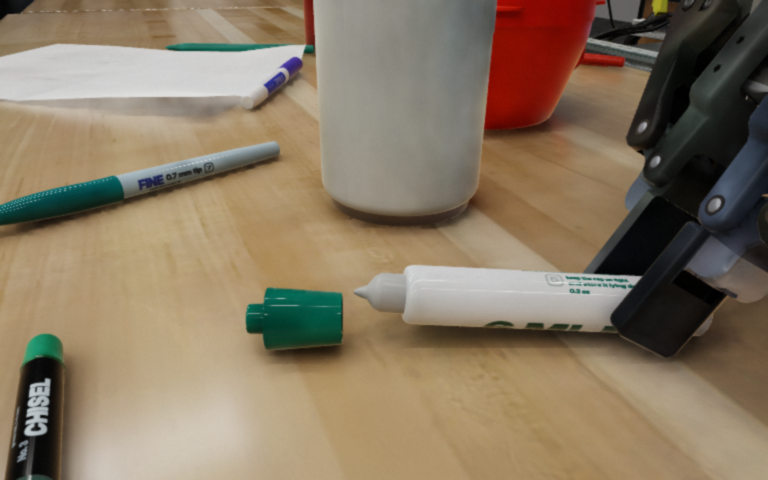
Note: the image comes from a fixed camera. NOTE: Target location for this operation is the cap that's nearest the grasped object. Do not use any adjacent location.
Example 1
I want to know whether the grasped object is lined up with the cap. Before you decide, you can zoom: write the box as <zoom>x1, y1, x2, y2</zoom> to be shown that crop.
<zoom>300, 170, 510, 380</zoom>
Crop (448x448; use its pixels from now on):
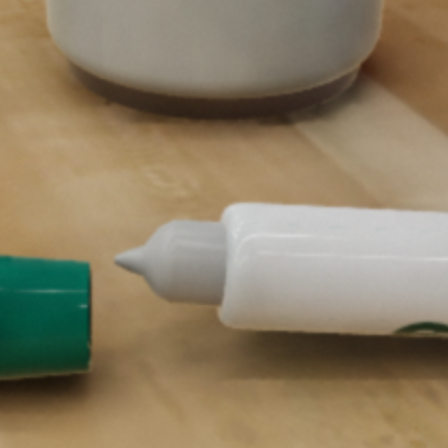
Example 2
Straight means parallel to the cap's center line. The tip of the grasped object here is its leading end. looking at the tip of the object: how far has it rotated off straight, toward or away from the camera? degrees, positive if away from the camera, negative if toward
-2.5°
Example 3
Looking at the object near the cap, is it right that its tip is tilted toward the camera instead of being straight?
Yes
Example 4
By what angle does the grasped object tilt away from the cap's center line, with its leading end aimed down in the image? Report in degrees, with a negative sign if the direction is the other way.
-2.8
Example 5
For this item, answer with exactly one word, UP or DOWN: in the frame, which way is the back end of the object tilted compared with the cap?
DOWN
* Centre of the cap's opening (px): [89, 316]
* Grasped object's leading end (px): [114, 259]
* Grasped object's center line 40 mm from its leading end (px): [397, 272]
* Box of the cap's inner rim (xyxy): [88, 266, 91, 366]
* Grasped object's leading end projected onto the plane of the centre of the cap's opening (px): [90, 259]
